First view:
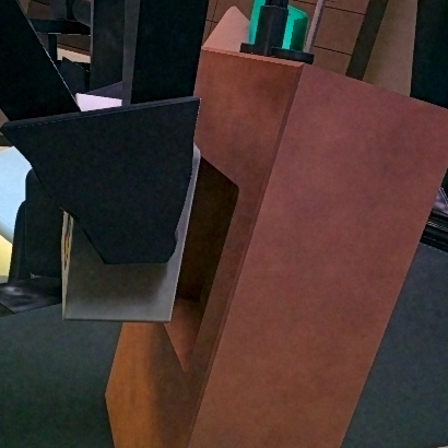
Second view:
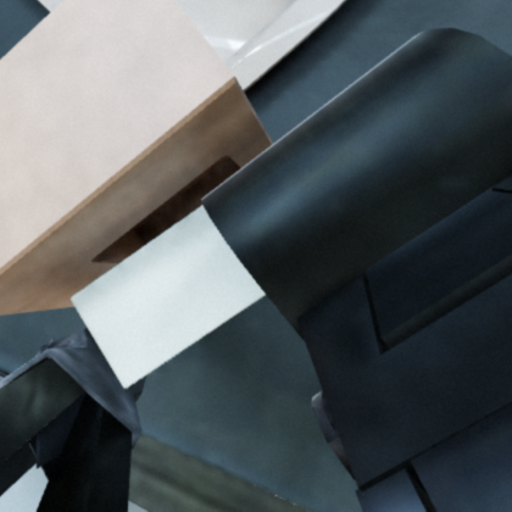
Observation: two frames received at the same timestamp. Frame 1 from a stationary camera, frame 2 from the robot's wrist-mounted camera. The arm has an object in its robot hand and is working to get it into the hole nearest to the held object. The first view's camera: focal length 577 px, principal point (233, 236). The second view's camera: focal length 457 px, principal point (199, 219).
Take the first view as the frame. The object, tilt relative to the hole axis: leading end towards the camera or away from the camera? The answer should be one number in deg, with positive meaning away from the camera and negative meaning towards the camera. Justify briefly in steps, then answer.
If it were straight, the object would be seen about 75° from end-on
It's seen about 78° from end-on
Its back end leans 78 - 75 = 3° away from the camera, so its leading end points towards the camera
=> -3

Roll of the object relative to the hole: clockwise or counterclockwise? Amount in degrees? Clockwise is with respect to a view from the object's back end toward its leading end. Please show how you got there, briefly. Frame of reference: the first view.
Across its leading end, its midline runs from (158, 281) to (184, 125)
Matched to the hole, that would run from (159, 285) to (182, 123)
So it's rolled about 6° clockwise
=> 6 degrees clockwise

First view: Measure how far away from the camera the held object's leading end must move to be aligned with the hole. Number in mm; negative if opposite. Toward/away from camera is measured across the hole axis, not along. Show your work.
The first view: leading end at (170, 208), hole at (187, 249)
The second view: leading end at (163, 247), hole at (185, 220)
Let g be the gap along the axis, d the offset away from the first view's camera, and s the offset downward in the first view
s ≈ -8.3 mm
In the first view it looks 5.3 mm out along the axis: 0.95 g + 0.31 d + 0.01 s = 5.3
In the second view it looks -8.2 mm across the axis (right is positive): -0.88 d + 0.48 s = -8.2
Solving: g = 4.1 mm, d = 4.8 mm
=> -4.8

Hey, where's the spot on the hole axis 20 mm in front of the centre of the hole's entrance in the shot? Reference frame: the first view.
(95, 234)

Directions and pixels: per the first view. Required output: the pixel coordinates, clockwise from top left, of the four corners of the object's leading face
(169, 105), (204, 152), (171, 326), (147, 246)

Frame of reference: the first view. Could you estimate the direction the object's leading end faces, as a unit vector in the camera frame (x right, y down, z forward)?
[0.94, 0.07, 0.32]

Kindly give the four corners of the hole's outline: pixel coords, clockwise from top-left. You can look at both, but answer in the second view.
(88, 262), (226, 153), (260, 187), (157, 265)

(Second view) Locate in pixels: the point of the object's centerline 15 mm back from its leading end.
(197, 300)

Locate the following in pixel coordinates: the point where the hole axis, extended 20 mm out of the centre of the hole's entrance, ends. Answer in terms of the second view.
(230, 286)

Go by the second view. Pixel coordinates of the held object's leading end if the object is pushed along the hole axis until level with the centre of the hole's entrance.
(154, 234)

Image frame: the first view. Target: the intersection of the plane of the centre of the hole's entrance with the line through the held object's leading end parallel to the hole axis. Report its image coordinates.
(187, 211)

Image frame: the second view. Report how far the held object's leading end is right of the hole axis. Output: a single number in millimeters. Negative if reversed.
-8.4

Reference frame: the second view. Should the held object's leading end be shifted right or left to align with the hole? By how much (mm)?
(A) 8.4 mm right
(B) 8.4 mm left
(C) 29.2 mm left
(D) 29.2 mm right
A
